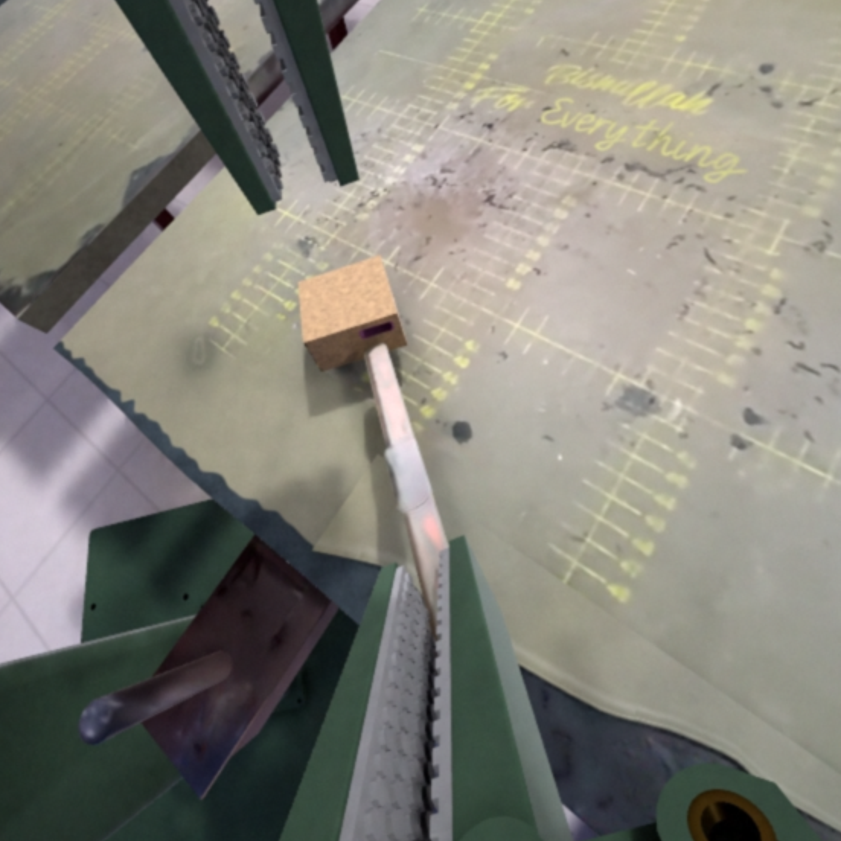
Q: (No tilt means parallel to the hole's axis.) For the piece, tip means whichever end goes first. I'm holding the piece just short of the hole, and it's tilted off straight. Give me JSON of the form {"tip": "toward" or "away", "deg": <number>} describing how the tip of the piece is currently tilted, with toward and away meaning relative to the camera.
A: {"tip": "away", "deg": 6}

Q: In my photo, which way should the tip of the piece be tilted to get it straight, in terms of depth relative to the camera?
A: Toward the camera

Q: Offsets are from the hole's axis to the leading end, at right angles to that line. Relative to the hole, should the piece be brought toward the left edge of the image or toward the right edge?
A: It should be brought toward the right edge.

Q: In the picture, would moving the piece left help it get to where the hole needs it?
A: No

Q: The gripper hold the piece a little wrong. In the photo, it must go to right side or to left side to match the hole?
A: Right side

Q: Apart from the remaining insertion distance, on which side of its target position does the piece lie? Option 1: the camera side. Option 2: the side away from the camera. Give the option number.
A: 2

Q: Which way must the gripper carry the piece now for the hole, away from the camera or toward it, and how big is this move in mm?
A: Toward the camera, 5 mm.

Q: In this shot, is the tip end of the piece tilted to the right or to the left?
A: It's tilted to the left.

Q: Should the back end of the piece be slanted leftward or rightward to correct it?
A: It should be slanted leftward.

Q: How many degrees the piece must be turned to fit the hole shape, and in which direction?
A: 14° clockwise
